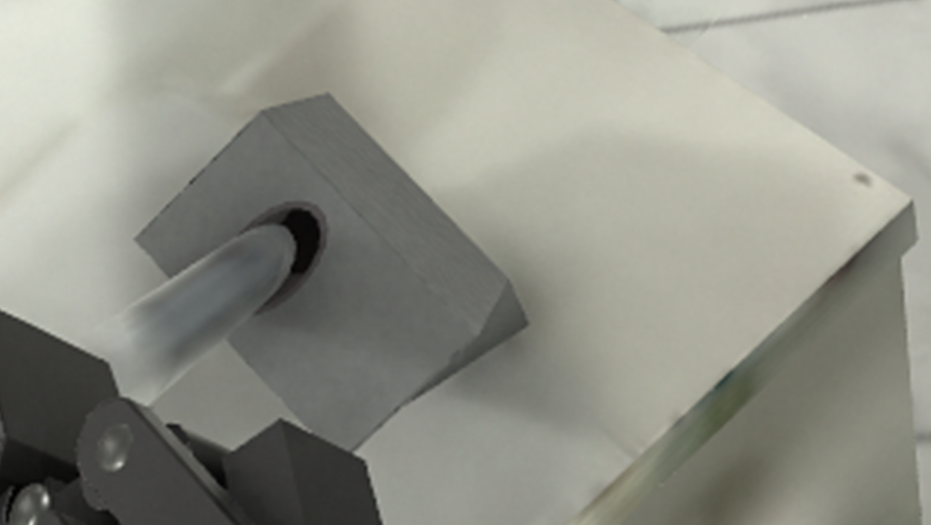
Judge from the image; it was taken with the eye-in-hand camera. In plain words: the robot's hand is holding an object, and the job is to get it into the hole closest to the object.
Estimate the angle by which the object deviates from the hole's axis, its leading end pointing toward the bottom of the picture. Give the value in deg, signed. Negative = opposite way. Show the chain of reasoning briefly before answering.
Leading end at (250, 270)
50 mm back along its center line: (164, 334)
If it were straight, that would be at (158, 329)
The difference has a component of 4.8 px toward the bottom of the picture
At about 7.23 px/mm, that's 4.8 / 7.23 = 0.7 mm
Its back end leans asin(0.7 / 50) = 1° that way, so its leading end points toward the top of the picture
Answer: -1

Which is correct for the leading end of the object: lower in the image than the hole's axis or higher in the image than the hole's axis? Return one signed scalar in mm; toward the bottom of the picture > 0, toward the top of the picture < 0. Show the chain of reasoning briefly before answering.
Leading end at (250, 270), hole at (271, 258)
Gap along the axis ≈ 3.3 mm
Pushed straight in, it lands at (255, 267)
Its miss has a component of 9.5 px toward the bottom of the picture
Scale that way ≈ 5.83 px/mm
Offset = 9.5 / 5.83 = 1.6 mm
Answer: 1.6

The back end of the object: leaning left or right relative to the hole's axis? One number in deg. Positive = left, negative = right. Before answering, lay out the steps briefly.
Leading end at (250, 270)
50 mm back along its center line: (164, 334)
If it were straight, that would be at (158, 329)
The difference has a component of 5.3 px right
At about 6.9 px/mm, that's 5.3 / 6.9 = 0.8 mm
Its back end leans asin(0.8 / 50) = 1° that way, so its leading end points left
Answer: -1
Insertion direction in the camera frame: [0.26, -0.01, 0.97]
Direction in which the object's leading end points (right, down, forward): [0.25, -0.02, 0.97]
